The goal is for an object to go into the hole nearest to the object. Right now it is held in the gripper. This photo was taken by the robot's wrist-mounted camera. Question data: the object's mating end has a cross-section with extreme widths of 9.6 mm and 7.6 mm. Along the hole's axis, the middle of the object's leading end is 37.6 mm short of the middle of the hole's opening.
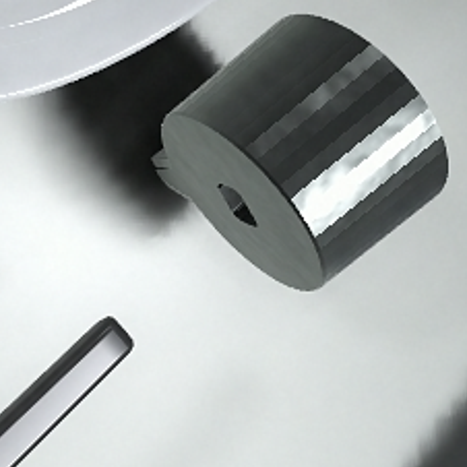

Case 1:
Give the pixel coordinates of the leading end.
[122, 328]
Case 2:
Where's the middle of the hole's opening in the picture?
[237, 205]
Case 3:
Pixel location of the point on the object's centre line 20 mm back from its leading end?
[57, 391]
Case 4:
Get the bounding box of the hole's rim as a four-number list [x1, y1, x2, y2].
[217, 184, 257, 227]
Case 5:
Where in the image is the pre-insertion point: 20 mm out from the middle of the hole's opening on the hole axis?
[165, 263]
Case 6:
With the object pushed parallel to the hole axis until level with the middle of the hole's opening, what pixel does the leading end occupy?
[261, 215]
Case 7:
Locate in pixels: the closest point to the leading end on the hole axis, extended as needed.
[104, 314]
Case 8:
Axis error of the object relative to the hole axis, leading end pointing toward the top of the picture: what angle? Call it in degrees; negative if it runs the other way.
5
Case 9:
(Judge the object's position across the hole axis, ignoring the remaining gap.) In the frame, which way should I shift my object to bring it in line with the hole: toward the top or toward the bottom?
top
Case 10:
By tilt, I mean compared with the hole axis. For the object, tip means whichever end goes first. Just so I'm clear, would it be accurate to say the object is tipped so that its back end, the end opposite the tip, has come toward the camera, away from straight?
Yes
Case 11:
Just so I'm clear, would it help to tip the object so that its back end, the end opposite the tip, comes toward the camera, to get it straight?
No
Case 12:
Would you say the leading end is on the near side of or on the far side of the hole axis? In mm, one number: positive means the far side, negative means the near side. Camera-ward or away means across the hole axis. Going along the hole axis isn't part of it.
-8
